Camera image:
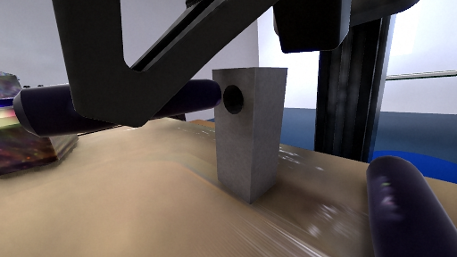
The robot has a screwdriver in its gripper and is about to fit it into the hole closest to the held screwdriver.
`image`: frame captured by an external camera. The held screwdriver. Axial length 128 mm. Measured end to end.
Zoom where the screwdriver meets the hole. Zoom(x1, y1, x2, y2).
zoom(150, 40, 270, 160)
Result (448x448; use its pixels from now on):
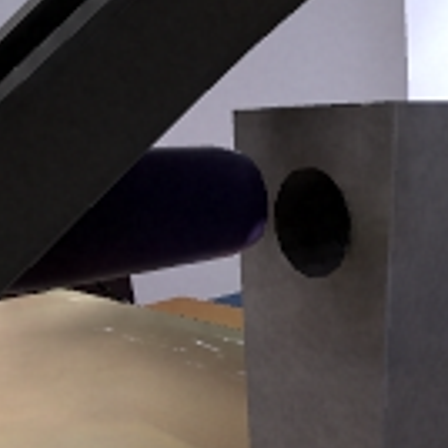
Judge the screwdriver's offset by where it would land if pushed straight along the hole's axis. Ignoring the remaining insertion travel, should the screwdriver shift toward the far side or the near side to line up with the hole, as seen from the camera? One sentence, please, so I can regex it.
It should shift toward the far side.
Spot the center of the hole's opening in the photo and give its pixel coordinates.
(309, 224)
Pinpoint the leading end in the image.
(245, 199)
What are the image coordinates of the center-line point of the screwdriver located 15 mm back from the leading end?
(134, 215)
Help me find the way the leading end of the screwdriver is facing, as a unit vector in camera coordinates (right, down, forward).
[0.74, -0.25, 0.62]
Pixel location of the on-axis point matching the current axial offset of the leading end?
(244, 235)
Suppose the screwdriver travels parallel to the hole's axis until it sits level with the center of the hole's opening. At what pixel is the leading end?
(312, 191)
